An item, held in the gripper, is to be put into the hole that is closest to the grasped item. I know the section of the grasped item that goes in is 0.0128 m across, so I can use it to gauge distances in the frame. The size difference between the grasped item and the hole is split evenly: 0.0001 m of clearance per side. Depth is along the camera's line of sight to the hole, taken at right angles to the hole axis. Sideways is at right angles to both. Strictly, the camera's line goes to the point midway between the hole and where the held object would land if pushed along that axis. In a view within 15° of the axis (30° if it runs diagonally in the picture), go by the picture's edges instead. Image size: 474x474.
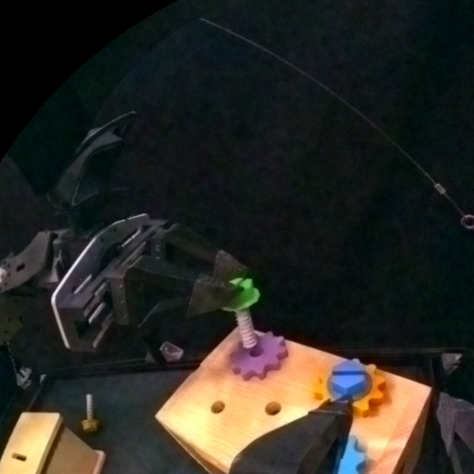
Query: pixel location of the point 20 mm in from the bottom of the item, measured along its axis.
(245, 326)
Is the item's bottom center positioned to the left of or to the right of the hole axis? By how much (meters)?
left, 0.004 m
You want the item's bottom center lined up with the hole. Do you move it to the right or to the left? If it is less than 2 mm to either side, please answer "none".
right
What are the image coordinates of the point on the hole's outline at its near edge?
(258, 356)
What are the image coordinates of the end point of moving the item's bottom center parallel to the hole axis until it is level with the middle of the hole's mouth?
(251, 349)
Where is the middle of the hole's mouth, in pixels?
(256, 351)
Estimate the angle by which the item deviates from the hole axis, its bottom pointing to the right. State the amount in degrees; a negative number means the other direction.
-6.1
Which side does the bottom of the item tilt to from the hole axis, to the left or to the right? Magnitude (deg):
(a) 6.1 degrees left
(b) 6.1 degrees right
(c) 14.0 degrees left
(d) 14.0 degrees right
a
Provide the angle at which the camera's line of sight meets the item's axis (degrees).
54.1 degrees
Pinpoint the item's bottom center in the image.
(249, 345)
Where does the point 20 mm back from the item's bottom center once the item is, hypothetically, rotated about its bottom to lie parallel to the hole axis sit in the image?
(242, 328)
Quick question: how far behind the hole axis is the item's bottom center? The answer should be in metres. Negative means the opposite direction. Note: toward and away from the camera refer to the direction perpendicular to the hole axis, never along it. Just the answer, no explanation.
+0.005
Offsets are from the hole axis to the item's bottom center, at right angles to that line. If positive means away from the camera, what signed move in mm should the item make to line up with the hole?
-5 mm
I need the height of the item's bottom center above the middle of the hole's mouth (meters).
0.005 m
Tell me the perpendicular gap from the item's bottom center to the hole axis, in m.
0.007 m
